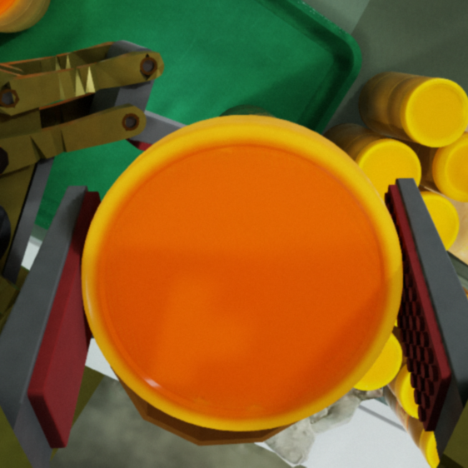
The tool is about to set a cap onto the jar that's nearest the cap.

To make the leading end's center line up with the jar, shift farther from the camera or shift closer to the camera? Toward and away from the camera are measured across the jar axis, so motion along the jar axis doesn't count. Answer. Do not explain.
Farther
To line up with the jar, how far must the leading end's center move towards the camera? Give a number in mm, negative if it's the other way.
-21.0
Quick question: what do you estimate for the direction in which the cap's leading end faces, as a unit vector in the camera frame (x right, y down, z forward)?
[-0.04, -0.14, 0.99]
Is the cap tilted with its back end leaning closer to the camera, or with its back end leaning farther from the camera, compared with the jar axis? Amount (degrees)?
Closer, 3.5°
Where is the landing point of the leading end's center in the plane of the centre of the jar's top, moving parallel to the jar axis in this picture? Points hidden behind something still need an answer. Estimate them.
[240, 252]
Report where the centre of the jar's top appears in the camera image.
[237, 331]
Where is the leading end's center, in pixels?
[245, 263]
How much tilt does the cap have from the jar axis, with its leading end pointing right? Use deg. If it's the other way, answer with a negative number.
8.4
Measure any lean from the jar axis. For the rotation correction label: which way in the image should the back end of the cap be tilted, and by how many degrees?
Right, 8.4°
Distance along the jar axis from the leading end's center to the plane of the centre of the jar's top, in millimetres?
8.8 mm
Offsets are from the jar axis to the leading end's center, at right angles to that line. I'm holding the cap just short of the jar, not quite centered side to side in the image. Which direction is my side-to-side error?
Rightward.
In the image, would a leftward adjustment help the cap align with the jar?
Yes
